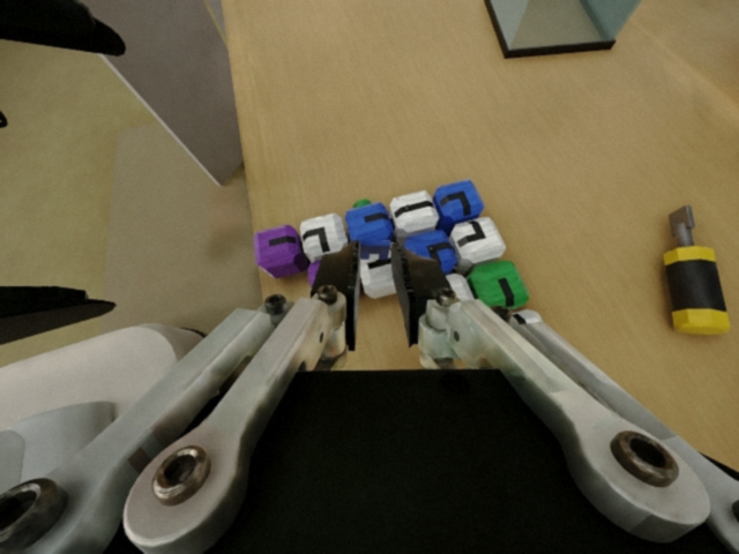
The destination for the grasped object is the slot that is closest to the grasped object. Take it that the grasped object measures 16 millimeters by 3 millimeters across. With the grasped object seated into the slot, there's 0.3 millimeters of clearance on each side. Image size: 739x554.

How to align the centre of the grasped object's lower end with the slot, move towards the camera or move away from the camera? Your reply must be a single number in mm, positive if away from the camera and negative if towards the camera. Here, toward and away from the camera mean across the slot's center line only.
-0.4

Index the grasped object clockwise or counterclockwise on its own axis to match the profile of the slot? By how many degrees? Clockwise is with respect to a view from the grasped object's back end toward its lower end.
14° counterclockwise

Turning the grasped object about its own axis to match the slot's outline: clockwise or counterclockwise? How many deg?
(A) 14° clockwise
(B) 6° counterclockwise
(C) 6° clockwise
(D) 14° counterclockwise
D

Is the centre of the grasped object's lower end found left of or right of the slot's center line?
left

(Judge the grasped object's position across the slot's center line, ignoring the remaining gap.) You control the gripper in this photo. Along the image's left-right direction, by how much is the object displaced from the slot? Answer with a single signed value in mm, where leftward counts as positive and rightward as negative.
+4.6 mm

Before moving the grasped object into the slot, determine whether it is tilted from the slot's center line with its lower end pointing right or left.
left

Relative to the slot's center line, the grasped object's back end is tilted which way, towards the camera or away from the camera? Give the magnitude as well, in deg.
3° towards

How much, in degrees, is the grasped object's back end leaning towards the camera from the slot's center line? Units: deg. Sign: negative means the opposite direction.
3

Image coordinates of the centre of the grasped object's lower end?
(373, 258)

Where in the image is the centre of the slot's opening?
(381, 262)

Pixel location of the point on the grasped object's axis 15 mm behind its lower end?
(374, 248)

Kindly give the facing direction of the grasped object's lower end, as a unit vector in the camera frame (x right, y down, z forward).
[-0.01, 0.30, 0.95]

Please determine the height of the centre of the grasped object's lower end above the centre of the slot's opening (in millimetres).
5.1

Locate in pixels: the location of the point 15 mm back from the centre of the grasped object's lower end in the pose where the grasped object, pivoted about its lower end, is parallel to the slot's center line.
(372, 247)

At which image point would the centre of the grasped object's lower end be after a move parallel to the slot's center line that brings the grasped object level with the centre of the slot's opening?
(374, 262)
